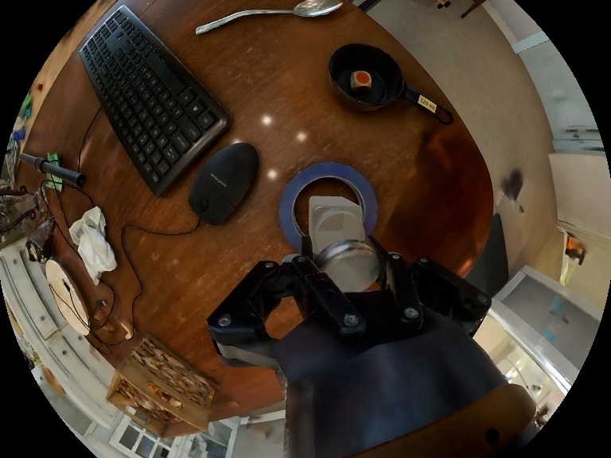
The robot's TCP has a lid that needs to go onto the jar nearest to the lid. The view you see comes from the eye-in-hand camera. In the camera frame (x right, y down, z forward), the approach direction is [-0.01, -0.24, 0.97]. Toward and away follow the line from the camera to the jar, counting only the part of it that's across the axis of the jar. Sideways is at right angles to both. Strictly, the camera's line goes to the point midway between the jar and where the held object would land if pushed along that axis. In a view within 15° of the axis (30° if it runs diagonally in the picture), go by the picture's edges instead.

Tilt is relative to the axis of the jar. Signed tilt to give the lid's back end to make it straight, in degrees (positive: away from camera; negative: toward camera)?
-19°
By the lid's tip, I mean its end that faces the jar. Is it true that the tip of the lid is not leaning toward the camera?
No
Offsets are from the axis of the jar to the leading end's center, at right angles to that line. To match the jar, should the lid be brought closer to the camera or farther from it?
Closer
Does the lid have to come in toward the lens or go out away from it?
in
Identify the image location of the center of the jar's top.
(341, 238)
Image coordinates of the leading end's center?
(345, 265)
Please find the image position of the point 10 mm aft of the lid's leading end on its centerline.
(348, 276)
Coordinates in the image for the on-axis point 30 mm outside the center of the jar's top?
(349, 252)
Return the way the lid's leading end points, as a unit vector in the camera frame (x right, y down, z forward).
[-0.07, -0.56, 0.83]
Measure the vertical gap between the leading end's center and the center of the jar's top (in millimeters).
14.4 mm
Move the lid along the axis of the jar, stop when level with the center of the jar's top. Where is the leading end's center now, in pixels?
(341, 257)
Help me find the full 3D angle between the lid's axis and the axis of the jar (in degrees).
20°
